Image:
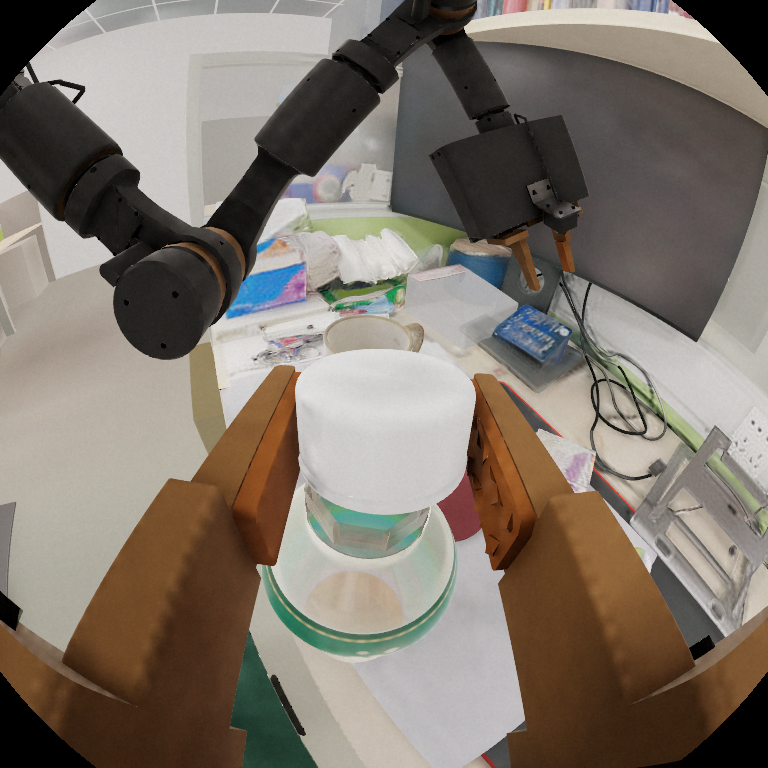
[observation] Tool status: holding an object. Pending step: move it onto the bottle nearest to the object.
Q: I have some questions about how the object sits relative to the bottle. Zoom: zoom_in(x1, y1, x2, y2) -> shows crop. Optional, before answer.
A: zoom_in(220, 300, 500, 580)
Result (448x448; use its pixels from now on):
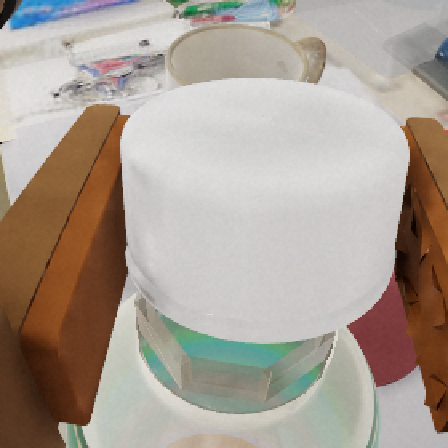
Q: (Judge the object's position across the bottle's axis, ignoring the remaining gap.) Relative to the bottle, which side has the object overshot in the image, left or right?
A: Right
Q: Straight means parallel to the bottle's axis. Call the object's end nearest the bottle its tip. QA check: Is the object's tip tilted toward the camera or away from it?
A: The tip is tilted 15° toward the camera.
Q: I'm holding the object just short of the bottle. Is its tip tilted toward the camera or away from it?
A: Toward the camera.
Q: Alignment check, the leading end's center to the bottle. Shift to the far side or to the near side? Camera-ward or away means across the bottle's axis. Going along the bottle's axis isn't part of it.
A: Near side
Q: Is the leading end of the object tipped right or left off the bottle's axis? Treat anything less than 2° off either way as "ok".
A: Right
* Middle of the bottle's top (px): (239, 285)
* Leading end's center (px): (260, 249)
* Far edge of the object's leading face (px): (271, 183)
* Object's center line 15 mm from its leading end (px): (265, 129)
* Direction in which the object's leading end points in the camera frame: [-0.04, 0.91, 0.42]
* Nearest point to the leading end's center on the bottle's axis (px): (242, 263)
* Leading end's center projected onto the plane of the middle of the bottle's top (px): (256, 270)
